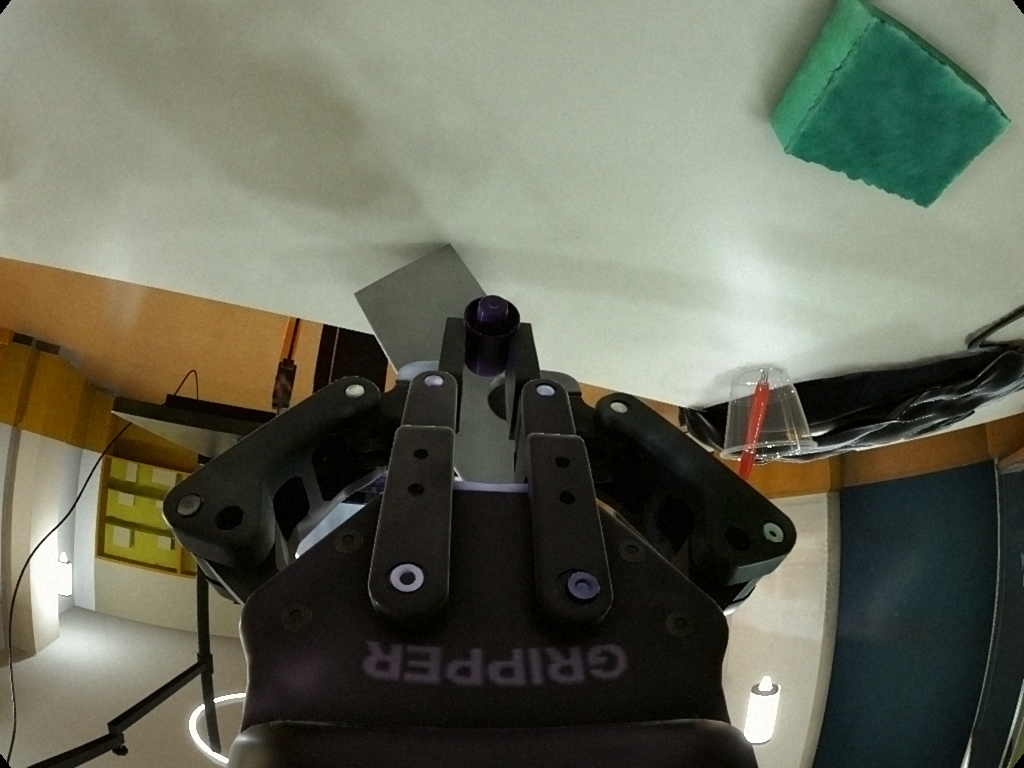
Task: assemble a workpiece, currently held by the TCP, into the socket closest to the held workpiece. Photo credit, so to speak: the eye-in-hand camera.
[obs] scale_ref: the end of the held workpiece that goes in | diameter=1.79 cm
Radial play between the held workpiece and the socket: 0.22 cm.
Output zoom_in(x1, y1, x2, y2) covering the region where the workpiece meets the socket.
zoom_in(410, 220, 610, 420)
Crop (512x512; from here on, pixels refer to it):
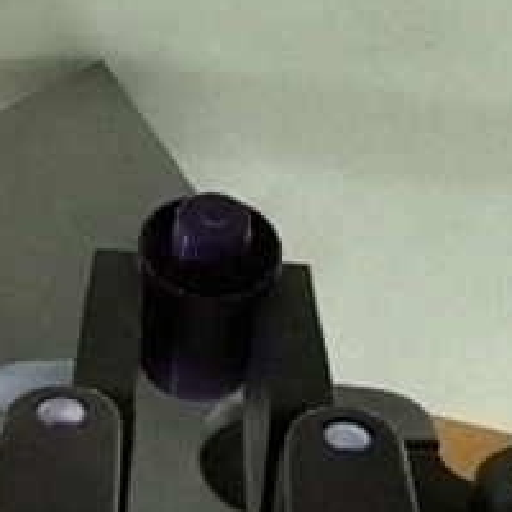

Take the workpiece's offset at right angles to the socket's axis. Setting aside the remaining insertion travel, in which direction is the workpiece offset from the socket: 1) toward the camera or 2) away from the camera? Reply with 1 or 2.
2

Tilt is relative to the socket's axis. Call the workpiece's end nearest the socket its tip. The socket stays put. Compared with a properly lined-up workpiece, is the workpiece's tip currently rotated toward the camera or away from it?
The tip is rotated 17° toward the camera.
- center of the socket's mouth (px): [263, 451]
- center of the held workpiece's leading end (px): [195, 356]
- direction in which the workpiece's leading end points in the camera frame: [-0.13, 0.55, 0.83]
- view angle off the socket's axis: 16 deg
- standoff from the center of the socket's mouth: 31 mm
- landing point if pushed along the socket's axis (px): [189, 419]
